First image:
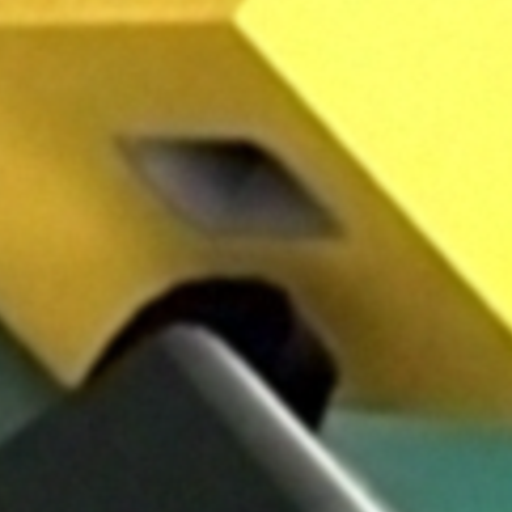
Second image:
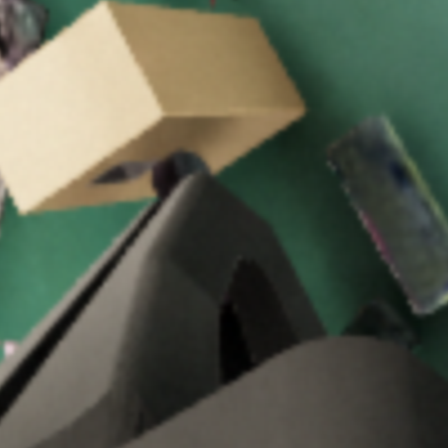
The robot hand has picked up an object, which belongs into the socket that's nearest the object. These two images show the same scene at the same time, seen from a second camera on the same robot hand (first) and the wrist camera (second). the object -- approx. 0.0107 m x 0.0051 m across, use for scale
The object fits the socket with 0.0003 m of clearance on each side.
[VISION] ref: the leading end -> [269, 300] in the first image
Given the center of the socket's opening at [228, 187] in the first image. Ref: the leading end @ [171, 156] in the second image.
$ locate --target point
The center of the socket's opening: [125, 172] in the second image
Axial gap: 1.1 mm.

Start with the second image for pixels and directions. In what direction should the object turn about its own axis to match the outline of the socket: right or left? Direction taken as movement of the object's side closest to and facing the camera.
left
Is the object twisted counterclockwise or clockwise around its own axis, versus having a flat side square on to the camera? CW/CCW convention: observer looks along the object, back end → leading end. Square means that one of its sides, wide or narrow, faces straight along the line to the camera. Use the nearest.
counterclockwise
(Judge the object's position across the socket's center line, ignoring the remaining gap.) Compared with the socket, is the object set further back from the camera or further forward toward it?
Further forward
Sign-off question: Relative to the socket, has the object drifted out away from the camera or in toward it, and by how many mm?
In toward the camera, 0.8 mm
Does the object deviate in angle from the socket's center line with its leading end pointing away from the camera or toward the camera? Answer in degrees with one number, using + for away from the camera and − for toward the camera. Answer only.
4
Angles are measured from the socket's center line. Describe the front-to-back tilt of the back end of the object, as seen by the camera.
Leaning toward the camera
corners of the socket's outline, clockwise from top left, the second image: [86, 185], [118, 163], [163, 159], [132, 180]
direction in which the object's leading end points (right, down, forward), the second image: [-0.44, -0.79, 0.43]
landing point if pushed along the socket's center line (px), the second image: [167, 149]
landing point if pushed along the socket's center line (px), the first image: [284, 281]
